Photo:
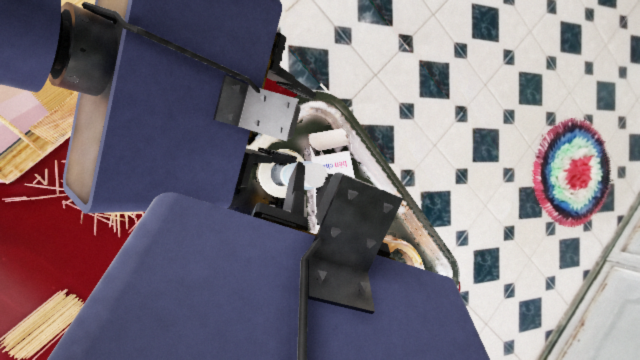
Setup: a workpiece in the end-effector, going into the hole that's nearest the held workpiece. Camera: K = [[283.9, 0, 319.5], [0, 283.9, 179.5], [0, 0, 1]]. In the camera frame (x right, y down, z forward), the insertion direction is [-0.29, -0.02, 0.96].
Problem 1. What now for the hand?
Shift the workpiece 4.6 mm to the left and 2.1 mm toward the top of the picture. Then push it straight in.

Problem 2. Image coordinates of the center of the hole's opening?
[284, 173]

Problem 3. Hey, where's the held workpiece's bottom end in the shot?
[290, 175]

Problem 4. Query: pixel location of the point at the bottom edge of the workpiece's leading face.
[290, 186]

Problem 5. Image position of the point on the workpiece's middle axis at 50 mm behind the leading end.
[303, 175]

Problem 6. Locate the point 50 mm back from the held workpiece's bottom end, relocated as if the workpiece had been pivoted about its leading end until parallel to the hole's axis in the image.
[303, 175]
